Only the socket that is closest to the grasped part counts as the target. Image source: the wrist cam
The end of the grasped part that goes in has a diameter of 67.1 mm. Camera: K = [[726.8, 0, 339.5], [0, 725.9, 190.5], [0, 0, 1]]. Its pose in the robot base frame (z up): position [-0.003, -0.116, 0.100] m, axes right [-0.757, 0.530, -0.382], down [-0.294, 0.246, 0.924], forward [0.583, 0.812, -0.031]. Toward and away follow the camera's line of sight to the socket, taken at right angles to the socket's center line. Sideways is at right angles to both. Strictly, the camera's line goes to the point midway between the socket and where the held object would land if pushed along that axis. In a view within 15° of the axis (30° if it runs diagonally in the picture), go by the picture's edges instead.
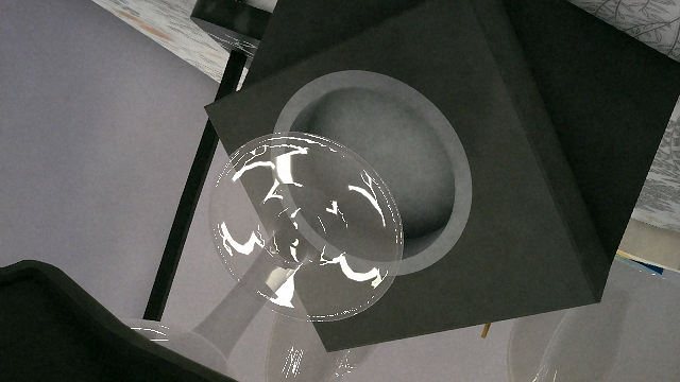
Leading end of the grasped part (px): (303,229)
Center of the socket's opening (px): (365,178)
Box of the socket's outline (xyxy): [284, 87, 454, 261]
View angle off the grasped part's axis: 32 degrees
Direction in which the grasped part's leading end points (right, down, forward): [0.29, -0.37, 0.89]
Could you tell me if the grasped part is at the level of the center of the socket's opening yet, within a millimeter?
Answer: No
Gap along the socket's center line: 39.8 mm
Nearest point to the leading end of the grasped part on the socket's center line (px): (314,222)
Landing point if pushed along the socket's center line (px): (354,184)
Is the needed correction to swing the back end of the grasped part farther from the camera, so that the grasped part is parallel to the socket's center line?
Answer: Yes
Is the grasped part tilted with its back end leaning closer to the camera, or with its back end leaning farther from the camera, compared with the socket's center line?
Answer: Closer
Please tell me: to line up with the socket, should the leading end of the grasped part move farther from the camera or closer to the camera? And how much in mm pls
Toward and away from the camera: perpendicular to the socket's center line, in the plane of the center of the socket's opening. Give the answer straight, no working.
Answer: Closer, 5.2 mm
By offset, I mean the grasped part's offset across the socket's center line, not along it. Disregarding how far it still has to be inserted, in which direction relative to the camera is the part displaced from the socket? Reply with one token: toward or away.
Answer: away
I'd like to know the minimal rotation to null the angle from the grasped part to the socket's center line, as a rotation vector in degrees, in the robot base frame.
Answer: [-2, 6, 7]
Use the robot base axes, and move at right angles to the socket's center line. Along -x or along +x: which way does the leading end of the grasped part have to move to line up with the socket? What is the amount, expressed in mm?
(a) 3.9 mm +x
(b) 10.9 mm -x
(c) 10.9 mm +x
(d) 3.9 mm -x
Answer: d
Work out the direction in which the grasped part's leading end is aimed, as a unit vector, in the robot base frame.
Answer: [0.41, 0.78, -0.47]
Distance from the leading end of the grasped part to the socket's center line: 5.3 mm
